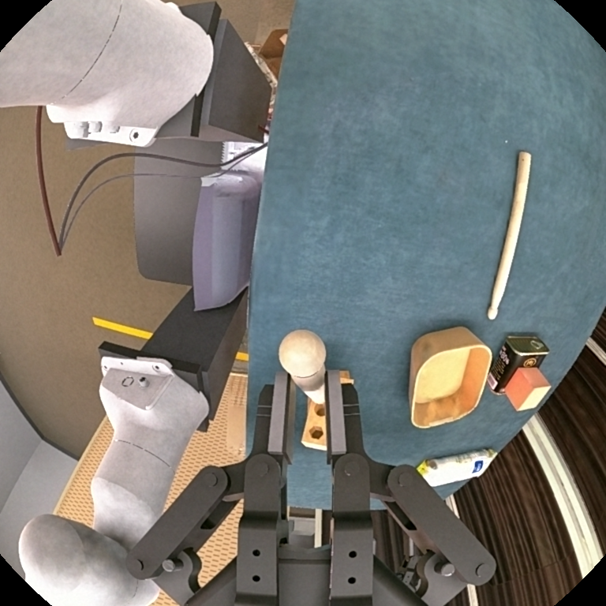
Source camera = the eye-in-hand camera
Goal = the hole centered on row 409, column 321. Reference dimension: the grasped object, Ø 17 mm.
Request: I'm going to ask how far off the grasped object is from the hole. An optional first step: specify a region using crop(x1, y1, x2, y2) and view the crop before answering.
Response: crop(280, 350, 380, 450)
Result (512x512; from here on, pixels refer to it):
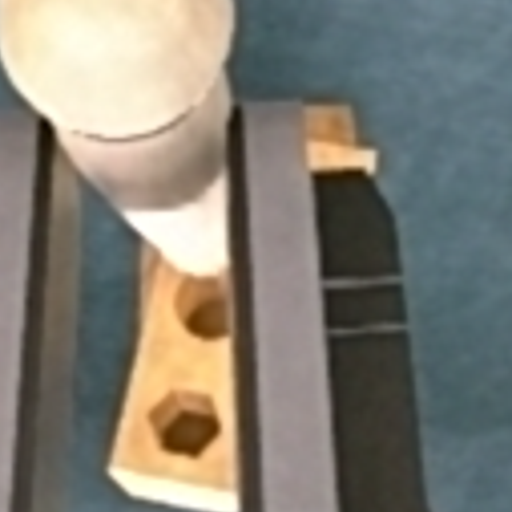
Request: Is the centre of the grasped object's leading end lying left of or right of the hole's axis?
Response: Left
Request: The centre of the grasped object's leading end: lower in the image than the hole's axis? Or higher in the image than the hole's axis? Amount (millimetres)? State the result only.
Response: Higher, 10 mm
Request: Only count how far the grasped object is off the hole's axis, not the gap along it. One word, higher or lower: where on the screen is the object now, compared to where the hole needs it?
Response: higher
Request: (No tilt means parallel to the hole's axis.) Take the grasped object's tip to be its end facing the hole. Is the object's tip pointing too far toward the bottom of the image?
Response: No
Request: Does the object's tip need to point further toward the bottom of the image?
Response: Yes
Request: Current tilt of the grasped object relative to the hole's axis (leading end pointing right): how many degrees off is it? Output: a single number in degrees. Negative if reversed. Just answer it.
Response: -1
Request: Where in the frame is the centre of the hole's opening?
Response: [212, 303]
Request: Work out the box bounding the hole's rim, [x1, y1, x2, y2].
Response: [173, 266, 251, 340]
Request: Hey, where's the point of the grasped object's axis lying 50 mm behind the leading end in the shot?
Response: [191, 218]
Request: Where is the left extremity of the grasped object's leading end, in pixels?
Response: [159, 235]
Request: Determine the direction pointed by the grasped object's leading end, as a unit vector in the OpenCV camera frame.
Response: [0.08, 0.39, 0.92]
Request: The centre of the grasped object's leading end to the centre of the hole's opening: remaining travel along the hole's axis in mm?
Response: Hard to tell from nearly end-on: about 10 to 44 mm. A side view would help.
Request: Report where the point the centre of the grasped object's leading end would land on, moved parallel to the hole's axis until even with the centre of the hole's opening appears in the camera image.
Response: [203, 260]
